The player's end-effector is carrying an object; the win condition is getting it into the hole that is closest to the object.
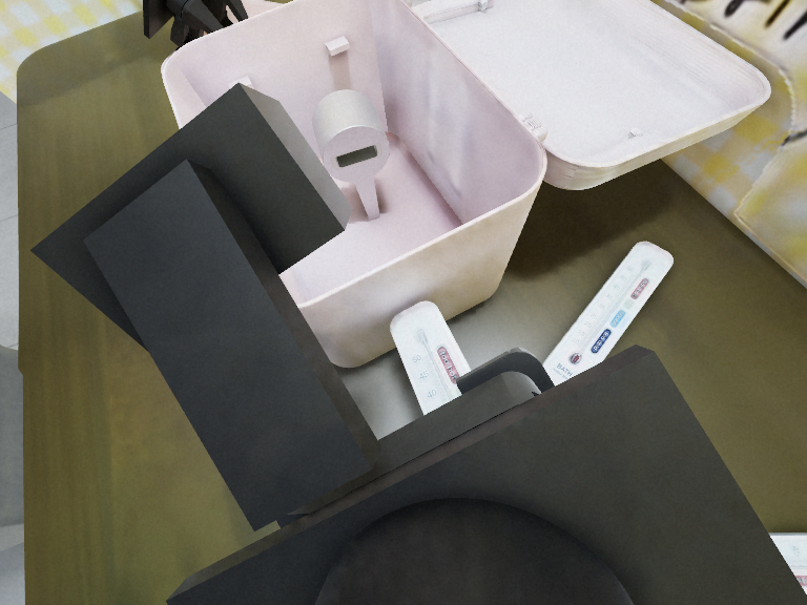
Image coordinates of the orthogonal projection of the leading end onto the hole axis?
[410, 310]
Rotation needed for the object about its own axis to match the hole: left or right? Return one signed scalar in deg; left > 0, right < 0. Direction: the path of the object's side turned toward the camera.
-11
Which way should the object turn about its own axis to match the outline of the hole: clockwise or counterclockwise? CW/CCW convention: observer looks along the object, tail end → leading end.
clockwise
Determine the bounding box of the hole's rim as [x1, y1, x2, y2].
[334, 144, 378, 168]
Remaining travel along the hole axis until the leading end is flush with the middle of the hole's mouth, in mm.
126 mm
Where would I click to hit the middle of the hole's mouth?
[357, 156]
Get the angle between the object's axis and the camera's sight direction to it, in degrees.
55°
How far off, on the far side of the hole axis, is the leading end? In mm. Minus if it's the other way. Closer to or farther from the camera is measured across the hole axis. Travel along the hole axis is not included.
+2
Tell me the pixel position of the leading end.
[410, 311]
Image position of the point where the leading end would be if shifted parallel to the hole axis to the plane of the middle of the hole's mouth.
[357, 158]
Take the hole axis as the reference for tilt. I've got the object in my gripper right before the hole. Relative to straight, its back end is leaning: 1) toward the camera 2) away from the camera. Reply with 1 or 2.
1
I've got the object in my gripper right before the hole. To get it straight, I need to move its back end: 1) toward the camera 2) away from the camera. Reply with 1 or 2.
2
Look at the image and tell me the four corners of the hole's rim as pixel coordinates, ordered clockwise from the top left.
[334, 157], [375, 144], [378, 156], [339, 168]
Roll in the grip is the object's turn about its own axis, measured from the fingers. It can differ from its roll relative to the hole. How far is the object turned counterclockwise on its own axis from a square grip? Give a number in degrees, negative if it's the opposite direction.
-5
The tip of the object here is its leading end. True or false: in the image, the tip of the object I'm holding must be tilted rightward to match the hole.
True
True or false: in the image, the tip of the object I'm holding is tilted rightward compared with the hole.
False
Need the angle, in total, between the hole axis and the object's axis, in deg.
14°
